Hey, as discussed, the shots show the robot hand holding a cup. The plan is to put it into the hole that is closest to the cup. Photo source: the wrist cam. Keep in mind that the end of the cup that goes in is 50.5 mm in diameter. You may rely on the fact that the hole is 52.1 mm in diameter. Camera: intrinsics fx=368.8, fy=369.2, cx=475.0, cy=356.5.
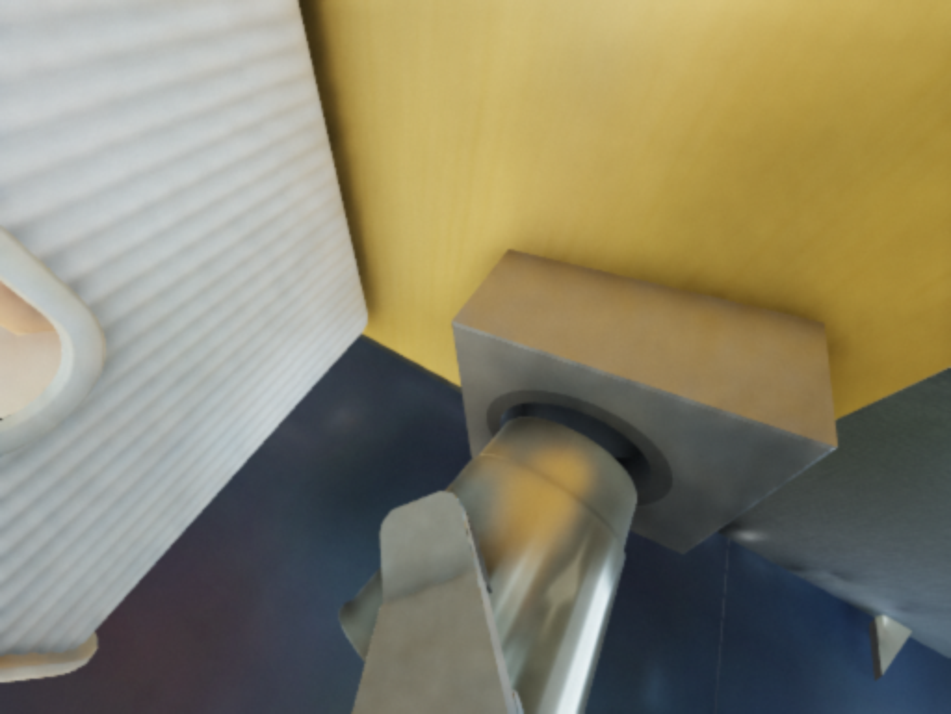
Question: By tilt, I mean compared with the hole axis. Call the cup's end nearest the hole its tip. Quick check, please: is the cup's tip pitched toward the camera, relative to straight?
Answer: Yes
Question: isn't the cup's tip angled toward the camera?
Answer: yes
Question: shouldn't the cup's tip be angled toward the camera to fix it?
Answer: no
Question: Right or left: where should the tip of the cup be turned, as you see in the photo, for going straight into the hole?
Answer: left
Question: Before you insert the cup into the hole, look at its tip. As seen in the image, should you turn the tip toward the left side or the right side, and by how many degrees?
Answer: The left side, 6 degrees
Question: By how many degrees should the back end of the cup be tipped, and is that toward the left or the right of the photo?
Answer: 6°, toward the right.
